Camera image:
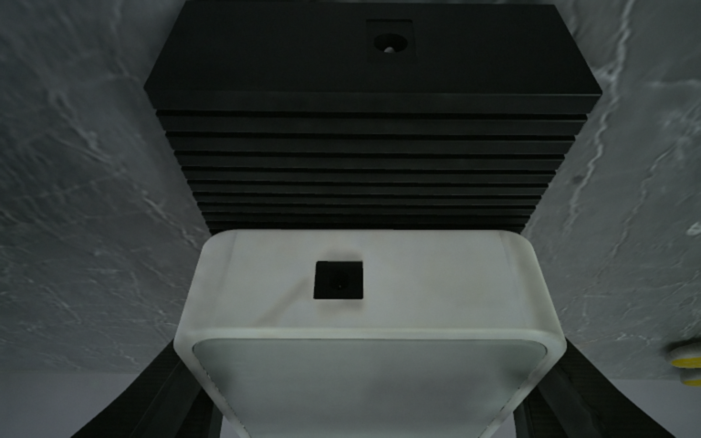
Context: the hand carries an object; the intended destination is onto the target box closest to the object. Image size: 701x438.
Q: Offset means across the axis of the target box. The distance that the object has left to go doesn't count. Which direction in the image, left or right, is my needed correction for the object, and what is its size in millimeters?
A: Left, 0.7 mm
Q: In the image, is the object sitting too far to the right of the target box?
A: Yes
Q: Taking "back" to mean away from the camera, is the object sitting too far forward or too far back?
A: too far back
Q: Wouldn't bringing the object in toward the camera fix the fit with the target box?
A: Yes
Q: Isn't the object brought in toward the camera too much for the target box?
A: No
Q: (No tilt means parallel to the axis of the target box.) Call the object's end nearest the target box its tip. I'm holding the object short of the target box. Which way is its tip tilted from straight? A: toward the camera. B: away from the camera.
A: B
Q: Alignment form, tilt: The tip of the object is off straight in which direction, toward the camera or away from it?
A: The tip is off straight by 4.6° away from the camera.
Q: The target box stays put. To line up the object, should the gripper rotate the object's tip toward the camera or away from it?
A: Rotate the tip 4.6° toward the camera.
